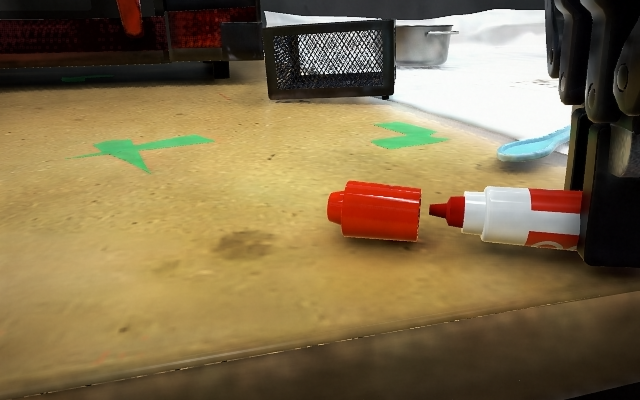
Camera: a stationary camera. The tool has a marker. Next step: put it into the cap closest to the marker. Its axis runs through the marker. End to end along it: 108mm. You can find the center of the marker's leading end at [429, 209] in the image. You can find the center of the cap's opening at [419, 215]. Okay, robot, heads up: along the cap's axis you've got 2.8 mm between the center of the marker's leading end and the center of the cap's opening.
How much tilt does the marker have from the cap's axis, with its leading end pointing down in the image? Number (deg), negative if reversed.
0.8
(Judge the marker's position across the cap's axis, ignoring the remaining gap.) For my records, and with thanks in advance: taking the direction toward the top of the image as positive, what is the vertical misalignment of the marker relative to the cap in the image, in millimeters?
+2.0 mm
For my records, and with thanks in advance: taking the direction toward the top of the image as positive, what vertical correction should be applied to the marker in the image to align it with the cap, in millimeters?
-2.0 mm
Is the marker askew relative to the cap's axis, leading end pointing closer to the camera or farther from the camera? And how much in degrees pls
closer, 0.1°
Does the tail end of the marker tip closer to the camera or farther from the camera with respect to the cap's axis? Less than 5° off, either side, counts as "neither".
neither
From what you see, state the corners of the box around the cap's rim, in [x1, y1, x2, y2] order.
[417, 193, 421, 237]
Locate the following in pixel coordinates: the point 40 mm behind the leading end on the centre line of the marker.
[572, 220]
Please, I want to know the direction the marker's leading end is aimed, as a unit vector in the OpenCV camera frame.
[-0.97, -0.07, 0.23]
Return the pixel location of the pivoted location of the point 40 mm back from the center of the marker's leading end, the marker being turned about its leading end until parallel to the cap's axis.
[572, 222]
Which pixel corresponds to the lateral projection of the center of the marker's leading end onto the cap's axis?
[428, 216]
